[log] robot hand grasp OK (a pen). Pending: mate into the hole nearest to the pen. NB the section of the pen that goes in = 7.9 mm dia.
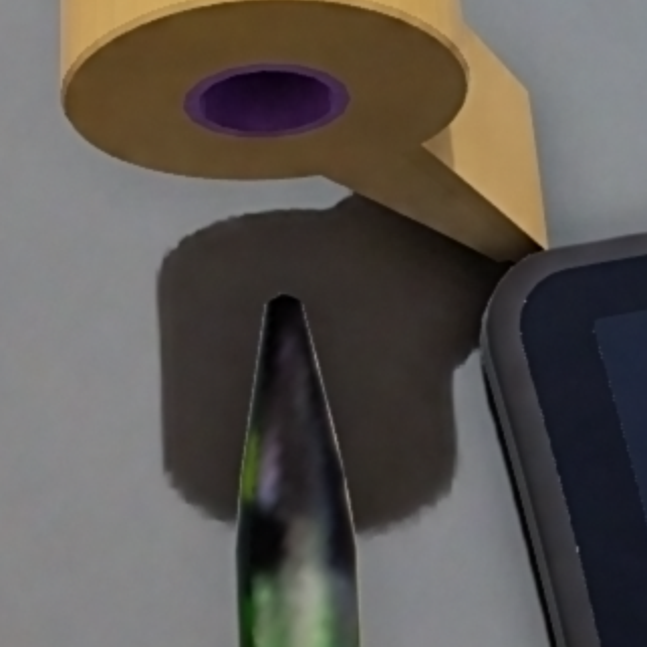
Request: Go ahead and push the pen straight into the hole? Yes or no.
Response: No. Move the pen 3.1 mm away from the camera. Then push it straight in.

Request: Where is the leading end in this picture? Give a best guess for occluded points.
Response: [282, 291]

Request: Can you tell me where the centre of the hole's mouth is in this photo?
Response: [266, 102]

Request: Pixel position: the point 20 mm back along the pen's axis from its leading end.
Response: [295, 537]

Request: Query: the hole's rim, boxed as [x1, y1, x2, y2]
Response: [198, 71, 334, 131]

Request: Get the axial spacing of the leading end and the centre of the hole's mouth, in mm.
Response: 19.0 mm

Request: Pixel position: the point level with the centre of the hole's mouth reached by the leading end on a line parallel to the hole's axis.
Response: [269, 86]
